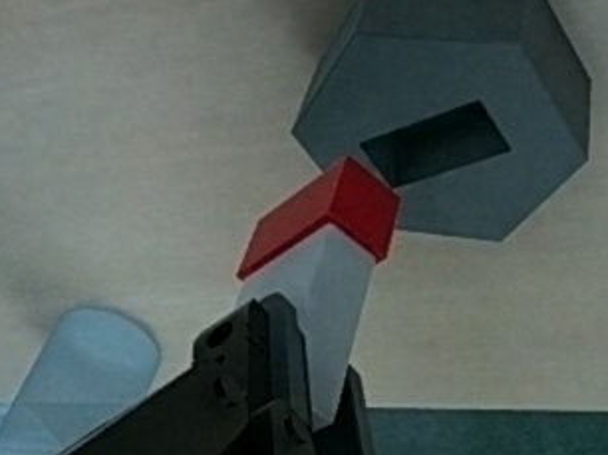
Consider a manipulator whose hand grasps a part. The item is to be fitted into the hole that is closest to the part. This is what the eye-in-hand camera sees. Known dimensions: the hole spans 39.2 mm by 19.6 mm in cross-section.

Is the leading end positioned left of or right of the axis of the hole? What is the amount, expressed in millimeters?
23.0 mm left
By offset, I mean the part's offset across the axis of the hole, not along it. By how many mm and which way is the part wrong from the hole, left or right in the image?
23.0 mm left
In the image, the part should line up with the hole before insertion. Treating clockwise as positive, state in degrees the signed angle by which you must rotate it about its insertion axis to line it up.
+15.4°
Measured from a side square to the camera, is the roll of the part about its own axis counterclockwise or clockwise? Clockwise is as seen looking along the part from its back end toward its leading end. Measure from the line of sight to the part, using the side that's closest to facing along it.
clockwise
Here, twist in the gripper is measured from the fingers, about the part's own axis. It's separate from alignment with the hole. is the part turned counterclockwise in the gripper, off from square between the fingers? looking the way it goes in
yes
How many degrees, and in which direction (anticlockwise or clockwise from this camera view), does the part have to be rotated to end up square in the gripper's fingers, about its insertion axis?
12.2°, clockwise
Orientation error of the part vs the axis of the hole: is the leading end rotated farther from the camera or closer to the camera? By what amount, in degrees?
0.7° farther
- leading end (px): (327, 208)
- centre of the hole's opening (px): (433, 147)
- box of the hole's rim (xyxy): [357, 98, 512, 189]
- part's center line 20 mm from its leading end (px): (308, 265)
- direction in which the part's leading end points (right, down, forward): [0.25, -0.68, 0.69]
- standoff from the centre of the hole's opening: 34.7 mm
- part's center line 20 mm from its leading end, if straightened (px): (309, 266)
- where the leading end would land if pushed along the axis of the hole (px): (354, 123)
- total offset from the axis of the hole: 23.0 mm
